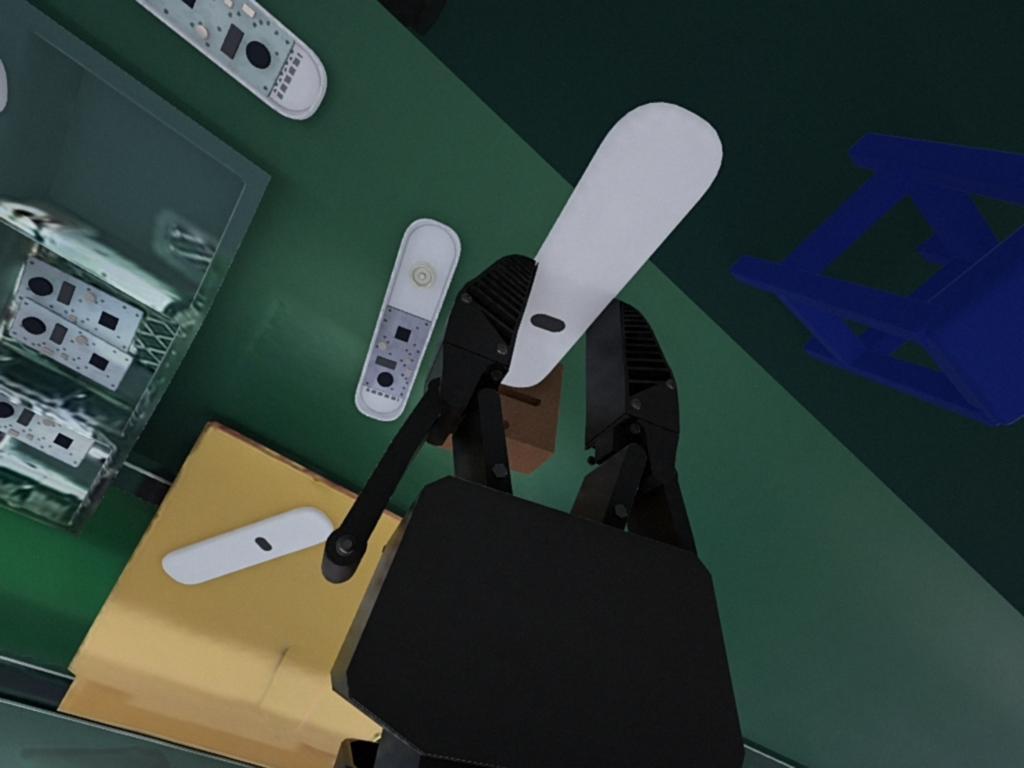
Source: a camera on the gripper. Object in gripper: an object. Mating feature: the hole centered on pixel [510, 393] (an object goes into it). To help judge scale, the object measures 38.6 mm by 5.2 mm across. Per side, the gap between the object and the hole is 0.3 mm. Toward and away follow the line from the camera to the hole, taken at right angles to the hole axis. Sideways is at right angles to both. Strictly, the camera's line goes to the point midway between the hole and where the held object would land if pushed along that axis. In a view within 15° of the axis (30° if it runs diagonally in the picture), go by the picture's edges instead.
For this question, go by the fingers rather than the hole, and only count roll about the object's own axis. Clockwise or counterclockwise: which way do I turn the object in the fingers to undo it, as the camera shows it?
clockwise
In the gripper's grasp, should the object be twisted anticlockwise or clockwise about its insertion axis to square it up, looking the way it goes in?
Clockwise
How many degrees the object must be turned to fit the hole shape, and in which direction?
5° clockwise
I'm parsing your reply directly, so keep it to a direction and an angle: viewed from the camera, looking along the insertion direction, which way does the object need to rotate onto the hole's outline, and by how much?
clockwise 5°
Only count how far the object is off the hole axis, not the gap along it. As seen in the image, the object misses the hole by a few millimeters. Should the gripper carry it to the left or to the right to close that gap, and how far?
To the right, 7 mm
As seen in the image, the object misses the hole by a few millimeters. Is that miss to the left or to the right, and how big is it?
To the left, 7 mm
